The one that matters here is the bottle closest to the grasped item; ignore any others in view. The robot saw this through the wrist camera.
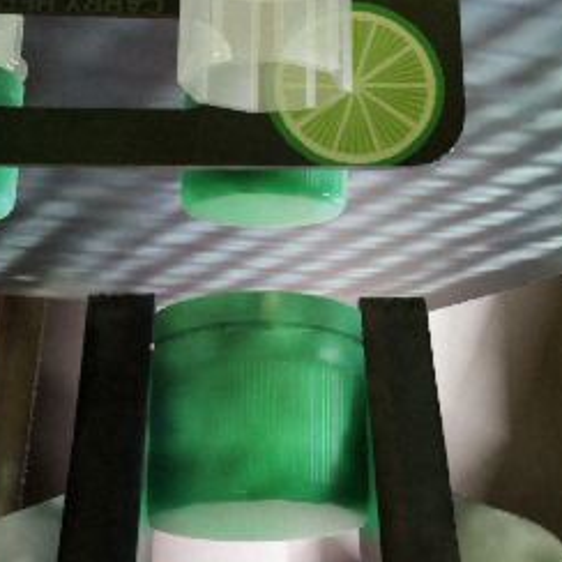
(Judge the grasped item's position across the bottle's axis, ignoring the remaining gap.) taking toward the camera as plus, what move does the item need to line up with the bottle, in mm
+2.0 mm

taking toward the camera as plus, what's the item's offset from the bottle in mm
-2.0 mm

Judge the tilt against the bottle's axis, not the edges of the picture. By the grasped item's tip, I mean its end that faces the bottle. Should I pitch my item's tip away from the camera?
No.
